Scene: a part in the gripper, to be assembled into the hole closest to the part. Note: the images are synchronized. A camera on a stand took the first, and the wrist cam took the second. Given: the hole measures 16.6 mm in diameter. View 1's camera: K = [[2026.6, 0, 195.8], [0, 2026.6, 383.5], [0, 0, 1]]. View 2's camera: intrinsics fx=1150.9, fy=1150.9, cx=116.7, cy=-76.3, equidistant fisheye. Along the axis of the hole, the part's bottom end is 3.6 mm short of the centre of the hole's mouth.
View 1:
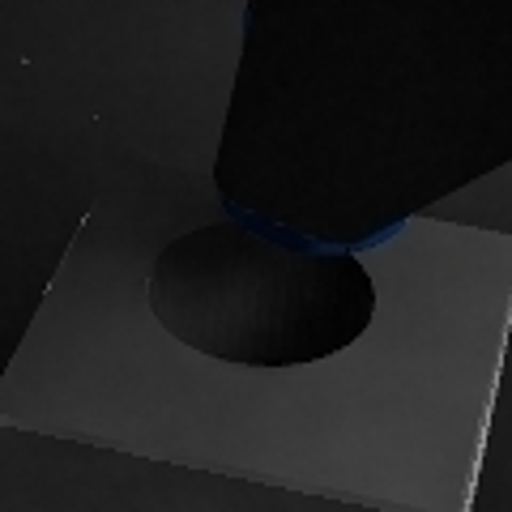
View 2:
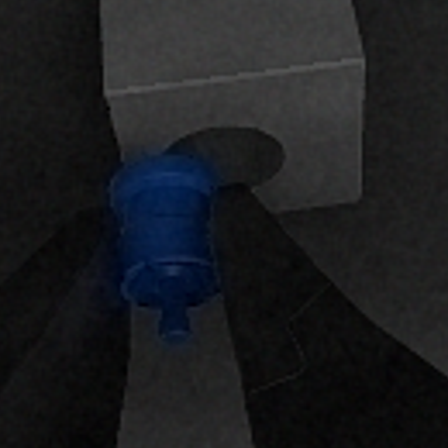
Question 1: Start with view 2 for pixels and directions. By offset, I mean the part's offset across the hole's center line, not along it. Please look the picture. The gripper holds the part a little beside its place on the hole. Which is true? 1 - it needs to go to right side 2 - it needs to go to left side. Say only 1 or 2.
1
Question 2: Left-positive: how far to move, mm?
-7.5 mm
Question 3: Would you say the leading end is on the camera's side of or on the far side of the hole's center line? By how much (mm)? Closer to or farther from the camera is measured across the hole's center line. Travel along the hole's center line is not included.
Camera's side, 1.7 mm
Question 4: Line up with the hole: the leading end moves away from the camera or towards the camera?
Away
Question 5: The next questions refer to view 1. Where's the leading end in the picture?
(315, 197)
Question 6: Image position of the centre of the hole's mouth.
(260, 290)
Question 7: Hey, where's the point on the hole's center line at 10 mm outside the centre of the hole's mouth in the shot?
(271, 178)
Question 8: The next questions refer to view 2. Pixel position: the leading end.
(165, 183)
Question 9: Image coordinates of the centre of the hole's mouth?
(222, 162)
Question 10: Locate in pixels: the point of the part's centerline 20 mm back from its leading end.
(174, 322)
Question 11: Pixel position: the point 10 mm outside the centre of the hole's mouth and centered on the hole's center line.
(229, 227)
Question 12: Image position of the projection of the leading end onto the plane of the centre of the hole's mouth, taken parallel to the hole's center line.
(164, 160)
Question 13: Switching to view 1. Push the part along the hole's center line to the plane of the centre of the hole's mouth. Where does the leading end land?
(310, 236)
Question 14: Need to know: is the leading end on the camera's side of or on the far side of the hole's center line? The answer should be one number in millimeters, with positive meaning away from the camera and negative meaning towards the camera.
7.0
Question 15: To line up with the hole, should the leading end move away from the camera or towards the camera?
Towards
